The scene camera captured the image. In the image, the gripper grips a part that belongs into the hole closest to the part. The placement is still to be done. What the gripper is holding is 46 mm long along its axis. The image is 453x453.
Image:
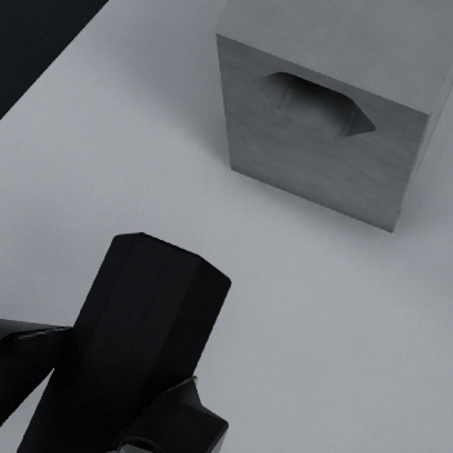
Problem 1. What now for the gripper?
Move the part 12 mm right and 2 mm to the near side. Then slide it straight in.
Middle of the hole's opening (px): x=314, y=105
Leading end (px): x=174, y=255
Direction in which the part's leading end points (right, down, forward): [0.38, -0.90, 0.23]
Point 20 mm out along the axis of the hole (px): x=271, y=204
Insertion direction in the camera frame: [0.38, -0.89, 0.24]
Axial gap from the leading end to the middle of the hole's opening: 35 mm
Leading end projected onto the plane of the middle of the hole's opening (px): x=252, y=82
